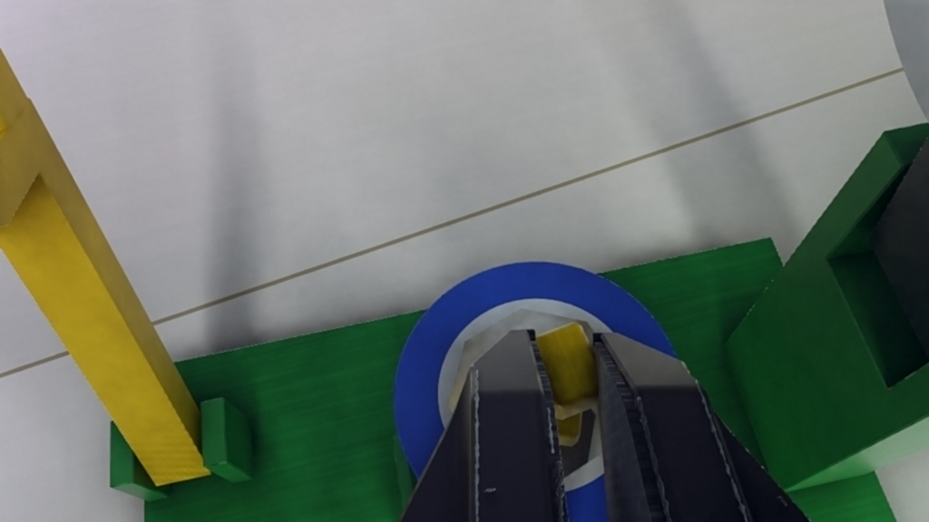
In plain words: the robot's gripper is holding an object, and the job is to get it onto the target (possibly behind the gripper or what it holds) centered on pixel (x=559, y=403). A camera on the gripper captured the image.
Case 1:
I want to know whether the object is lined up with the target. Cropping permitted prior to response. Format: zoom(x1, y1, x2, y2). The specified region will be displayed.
zoom(460, 310, 660, 510)
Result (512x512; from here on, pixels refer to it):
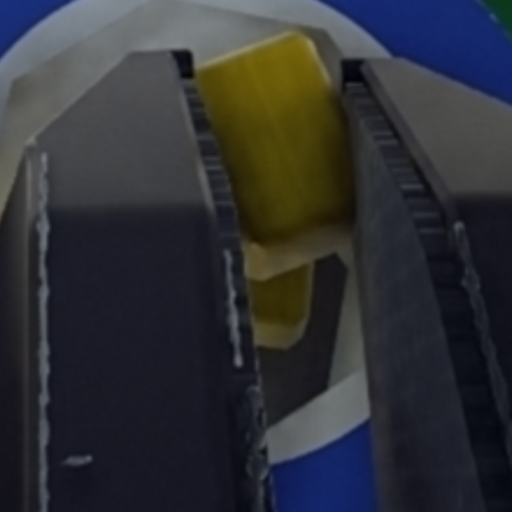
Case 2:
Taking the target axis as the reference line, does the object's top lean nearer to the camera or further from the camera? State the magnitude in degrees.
0 degrees
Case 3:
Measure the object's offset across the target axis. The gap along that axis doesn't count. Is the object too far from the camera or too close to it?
Too close to the camera, by 2.2 mm.
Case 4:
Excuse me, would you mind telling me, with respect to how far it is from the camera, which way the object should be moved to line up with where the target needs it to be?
Farther from the camera
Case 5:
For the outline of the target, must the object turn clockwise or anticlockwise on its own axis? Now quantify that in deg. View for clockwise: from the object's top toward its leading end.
clockwise, 29 degrees
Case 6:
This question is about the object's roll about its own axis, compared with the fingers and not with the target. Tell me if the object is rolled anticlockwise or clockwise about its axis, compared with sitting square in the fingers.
anticlockwise
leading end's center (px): [269, 178]
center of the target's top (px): [255, 238]
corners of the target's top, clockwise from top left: [204, 152], [323, 167], [309, 328], [186, 311]
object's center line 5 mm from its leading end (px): [275, 150]
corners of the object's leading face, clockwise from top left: [167, 117], [294, 70], [374, 240], [243, 291]
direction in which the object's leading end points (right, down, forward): [0.05, 0.44, 0.89]
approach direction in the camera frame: [0.06, 0.44, 0.90]
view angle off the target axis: 16 degrees
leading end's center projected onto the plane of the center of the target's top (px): [249, 269]
